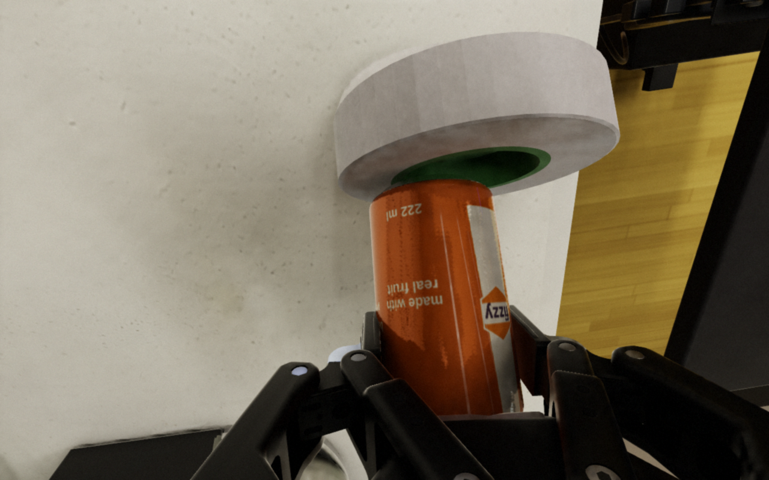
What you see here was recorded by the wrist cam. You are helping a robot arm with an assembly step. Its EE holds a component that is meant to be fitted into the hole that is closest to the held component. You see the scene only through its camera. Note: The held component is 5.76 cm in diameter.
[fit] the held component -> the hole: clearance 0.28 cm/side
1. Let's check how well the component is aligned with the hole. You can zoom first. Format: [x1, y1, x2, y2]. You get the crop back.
[220, 60, 600, 440]
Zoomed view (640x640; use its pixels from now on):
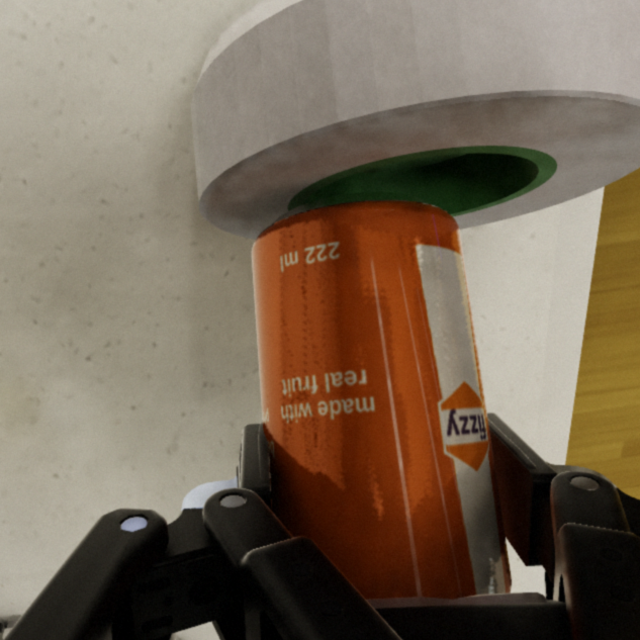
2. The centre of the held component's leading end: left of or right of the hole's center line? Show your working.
Leading end at [351, 224], hole at [415, 195]
Gap along the axis ≈ 5.5 mm
Pushed straight in, it lands at [349, 205]
Its miss has a component of 67.4 px left
Scale that way ≈ 3.62 px/mm
Offset = 67.4 / 3.62 = 18.6 mm
Answer: Left
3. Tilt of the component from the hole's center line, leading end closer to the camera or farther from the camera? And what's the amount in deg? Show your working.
If it were straight, the component would be seen about 77° from end-on
It's seen about 71° from end-on
Its back end leans 77 - 71 = 6° closer to the camera, so its leading end points farther from the camera
Answer: Farther, 6°
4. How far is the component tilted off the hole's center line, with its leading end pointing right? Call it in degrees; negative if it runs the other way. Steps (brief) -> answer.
Leading end at [351, 224]
50 mm back along its center line: [369, 402]
If it were straight, that would be at [370, 401]
The difference has a component of 0.1 px right
At about 3.73 px/mm, that's 0.1 / 3.73 = 0.0 mm
Its back end leans asin(0.0 / 50) = 0° that way
Answer: 0
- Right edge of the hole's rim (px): [535, 177]
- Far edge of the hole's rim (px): [413, 221]
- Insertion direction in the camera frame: [-0.09, -0.99, 0.11]
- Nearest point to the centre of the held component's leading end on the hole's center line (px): [418, 214]
